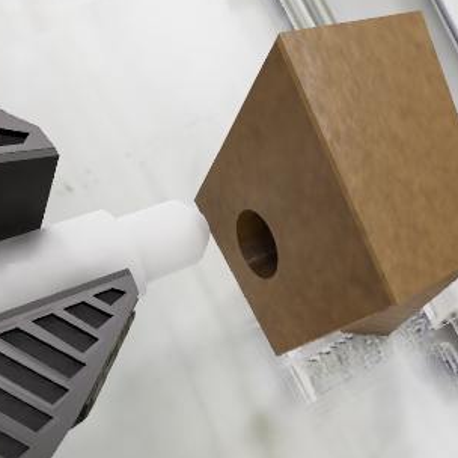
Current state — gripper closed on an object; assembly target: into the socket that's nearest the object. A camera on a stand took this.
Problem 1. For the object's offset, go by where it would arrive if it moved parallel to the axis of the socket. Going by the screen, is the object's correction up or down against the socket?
The correction is down on the screen.
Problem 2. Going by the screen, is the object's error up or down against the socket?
The error is up on the screen.
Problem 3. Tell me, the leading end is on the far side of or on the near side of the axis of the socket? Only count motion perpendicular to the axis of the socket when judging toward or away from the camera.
Far side
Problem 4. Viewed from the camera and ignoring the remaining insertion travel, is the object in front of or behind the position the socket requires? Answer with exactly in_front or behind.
behind
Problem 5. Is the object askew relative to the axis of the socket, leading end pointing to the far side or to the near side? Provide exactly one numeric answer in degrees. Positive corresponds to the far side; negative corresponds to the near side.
1
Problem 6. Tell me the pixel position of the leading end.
(203, 226)
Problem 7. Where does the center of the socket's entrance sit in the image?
(256, 245)
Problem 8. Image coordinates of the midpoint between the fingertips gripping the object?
(72, 254)
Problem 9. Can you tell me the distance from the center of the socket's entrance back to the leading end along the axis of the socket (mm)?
8.2 mm
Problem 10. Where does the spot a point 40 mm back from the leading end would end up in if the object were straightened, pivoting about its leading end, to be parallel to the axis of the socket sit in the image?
(37, 288)
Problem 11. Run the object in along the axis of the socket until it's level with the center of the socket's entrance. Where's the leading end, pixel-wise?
(230, 215)
